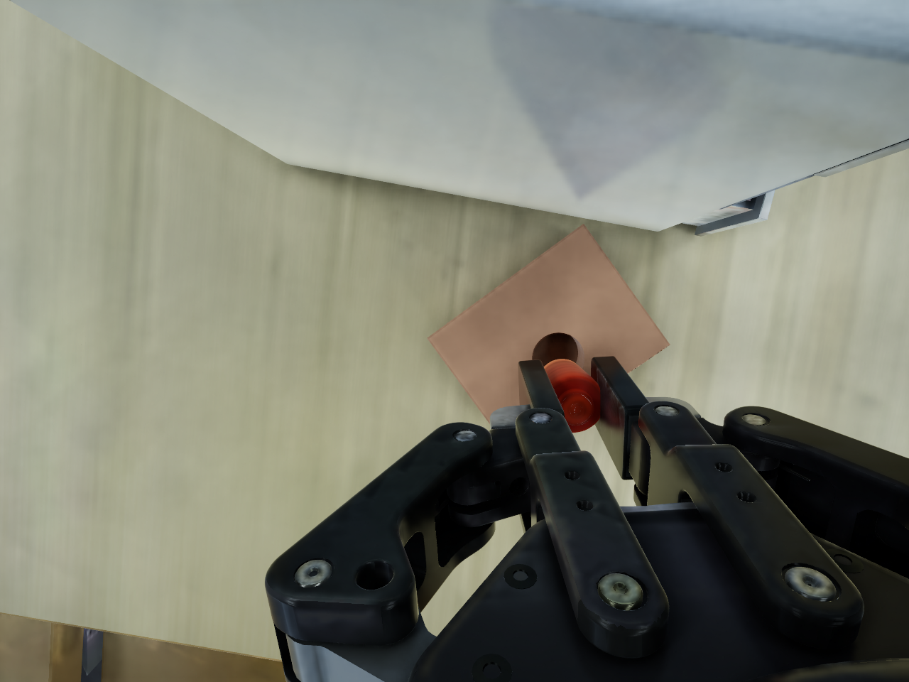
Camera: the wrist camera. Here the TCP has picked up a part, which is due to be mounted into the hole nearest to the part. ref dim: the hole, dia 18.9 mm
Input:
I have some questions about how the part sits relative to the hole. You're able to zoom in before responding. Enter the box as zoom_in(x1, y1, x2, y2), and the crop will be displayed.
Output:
zoom_in(460, 300, 610, 450)
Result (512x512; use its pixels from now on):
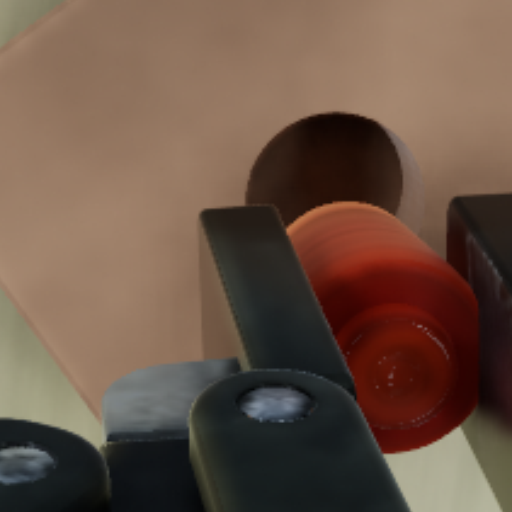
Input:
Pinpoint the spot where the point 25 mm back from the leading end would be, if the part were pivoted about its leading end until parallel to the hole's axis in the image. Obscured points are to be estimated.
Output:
(375, 323)
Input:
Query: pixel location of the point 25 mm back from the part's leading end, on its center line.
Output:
(392, 363)
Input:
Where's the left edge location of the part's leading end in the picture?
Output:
(265, 275)
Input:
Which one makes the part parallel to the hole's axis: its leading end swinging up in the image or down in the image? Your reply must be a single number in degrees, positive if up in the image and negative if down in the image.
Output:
-8
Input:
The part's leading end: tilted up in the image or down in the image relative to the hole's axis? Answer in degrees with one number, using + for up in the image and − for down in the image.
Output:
8
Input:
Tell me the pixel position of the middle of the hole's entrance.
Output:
(335, 200)
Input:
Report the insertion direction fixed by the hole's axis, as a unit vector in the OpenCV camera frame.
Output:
[0.09, -0.10, 0.99]
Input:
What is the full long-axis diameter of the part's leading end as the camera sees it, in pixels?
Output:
158 px
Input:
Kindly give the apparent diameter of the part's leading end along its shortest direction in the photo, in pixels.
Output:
147 px
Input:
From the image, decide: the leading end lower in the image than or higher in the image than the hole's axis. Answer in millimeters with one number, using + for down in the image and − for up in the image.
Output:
6.2
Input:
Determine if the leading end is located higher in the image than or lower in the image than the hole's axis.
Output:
lower
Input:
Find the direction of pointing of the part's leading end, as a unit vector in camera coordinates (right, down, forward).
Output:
[0.02, -0.24, 0.97]
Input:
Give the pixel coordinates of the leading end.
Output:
(344, 275)
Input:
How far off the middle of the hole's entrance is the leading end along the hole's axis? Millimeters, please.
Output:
Unclear when looking along the axis: roughly 0 to 19 mm. A look from the side would help.
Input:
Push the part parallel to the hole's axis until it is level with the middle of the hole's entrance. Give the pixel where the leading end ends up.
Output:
(333, 258)
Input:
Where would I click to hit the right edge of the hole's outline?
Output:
(425, 201)
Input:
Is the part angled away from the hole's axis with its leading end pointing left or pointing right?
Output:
left
